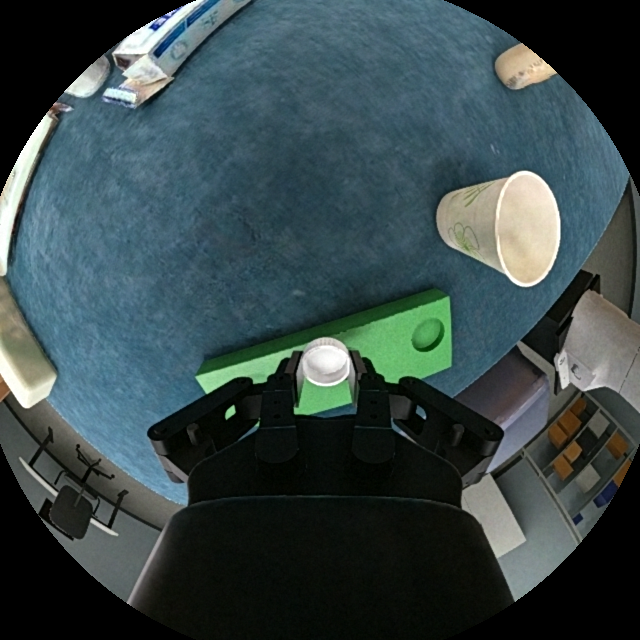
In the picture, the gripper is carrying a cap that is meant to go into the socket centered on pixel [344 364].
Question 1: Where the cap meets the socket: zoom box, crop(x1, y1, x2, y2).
crop(250, 280, 380, 410)
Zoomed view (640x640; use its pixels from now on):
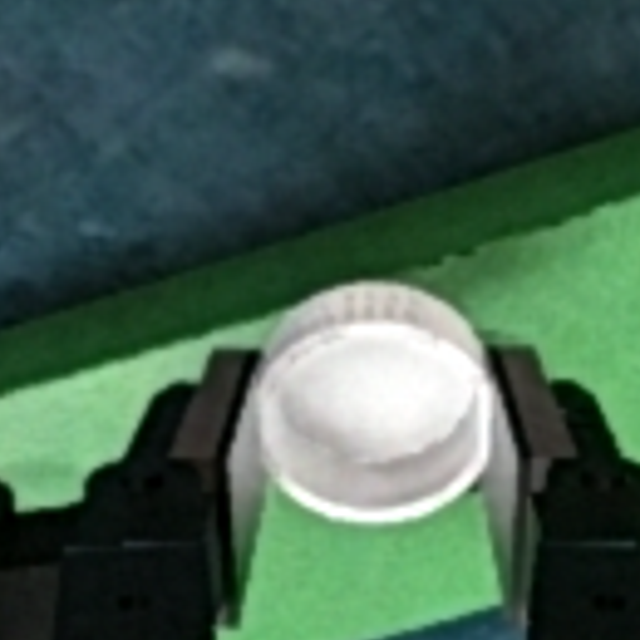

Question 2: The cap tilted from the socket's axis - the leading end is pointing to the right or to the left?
right

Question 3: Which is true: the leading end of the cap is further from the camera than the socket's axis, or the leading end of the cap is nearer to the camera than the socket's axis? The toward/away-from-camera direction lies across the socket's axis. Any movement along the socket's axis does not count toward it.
nearer

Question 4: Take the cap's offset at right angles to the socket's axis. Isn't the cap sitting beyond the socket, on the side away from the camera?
No

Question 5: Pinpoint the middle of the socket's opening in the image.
(466, 415)

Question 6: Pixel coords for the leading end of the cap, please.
(374, 373)

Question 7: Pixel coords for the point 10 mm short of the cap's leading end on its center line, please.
(374, 414)

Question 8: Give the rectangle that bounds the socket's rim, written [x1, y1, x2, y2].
[367, 330, 562, 493]

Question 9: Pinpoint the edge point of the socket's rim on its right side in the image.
(562, 391)

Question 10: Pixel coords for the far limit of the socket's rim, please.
(482, 490)

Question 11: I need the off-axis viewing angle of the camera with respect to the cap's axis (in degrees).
34°

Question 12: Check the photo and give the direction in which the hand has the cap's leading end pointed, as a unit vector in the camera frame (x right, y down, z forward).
[0.02, -0.42, 0.91]

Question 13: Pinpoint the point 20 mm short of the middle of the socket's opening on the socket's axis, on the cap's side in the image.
(487, 488)

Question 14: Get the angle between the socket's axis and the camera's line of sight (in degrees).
36°

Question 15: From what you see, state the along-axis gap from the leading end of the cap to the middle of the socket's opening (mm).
20.1 mm

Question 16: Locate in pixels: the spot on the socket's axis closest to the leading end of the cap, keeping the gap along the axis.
(487, 489)

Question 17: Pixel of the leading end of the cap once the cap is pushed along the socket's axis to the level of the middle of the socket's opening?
(361, 304)

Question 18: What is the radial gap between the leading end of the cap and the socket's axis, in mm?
28.3 mm
